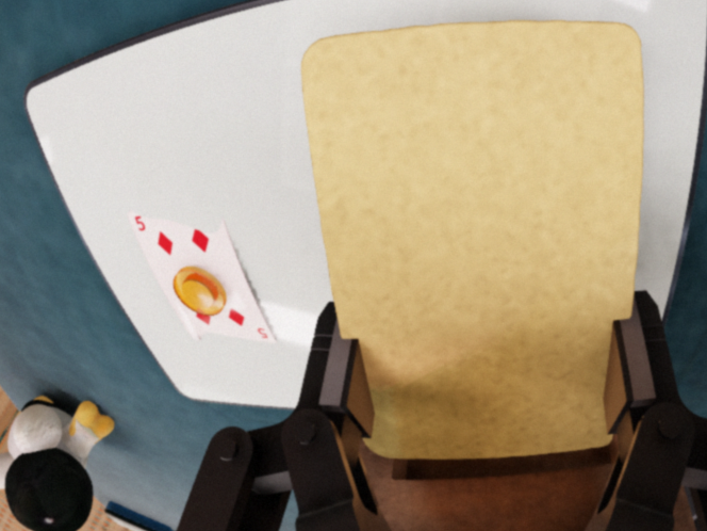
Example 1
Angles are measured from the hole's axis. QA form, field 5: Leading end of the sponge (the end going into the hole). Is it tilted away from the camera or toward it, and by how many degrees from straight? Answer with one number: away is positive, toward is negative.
-12°
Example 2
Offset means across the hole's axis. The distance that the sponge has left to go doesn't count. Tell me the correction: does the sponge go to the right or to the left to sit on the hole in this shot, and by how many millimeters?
To the right, 6 millimeters
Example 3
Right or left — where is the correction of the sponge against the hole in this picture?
Right
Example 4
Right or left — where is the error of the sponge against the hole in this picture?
Left
